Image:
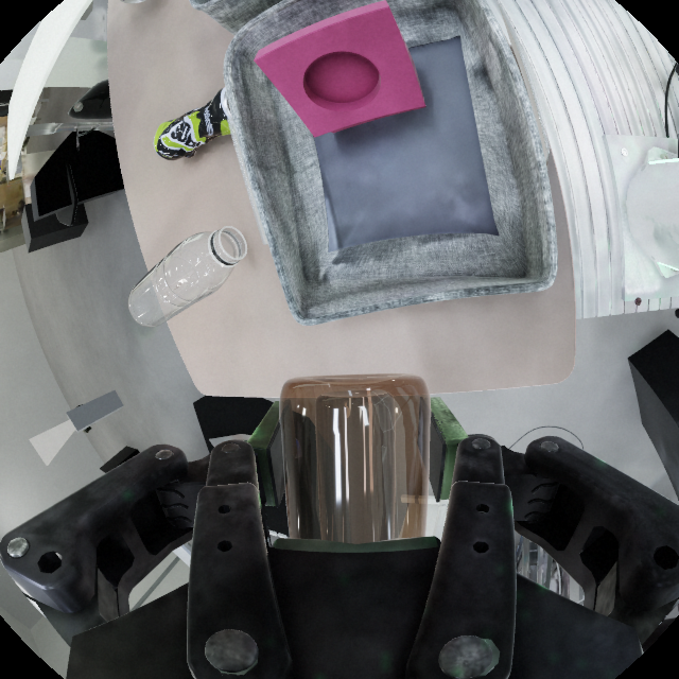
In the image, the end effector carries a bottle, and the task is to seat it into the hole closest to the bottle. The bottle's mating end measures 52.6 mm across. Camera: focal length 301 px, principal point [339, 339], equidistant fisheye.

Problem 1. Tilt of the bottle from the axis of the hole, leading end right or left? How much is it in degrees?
1.4° left
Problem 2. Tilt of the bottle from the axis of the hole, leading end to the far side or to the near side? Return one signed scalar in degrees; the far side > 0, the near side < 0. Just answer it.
-6.5
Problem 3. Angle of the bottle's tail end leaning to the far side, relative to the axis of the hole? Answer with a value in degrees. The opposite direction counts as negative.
+6.5
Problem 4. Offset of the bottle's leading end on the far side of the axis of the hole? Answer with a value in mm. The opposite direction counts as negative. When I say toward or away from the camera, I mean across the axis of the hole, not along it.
-11
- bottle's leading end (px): [353, 375]
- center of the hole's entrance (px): [341, 83]
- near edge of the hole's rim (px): [340, 51]
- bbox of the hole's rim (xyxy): [303, 51, 380, 111]
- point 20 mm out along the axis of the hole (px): [342, 96]
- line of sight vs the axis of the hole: 29.2°
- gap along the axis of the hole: 198 mm
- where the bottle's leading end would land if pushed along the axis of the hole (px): [346, 70]
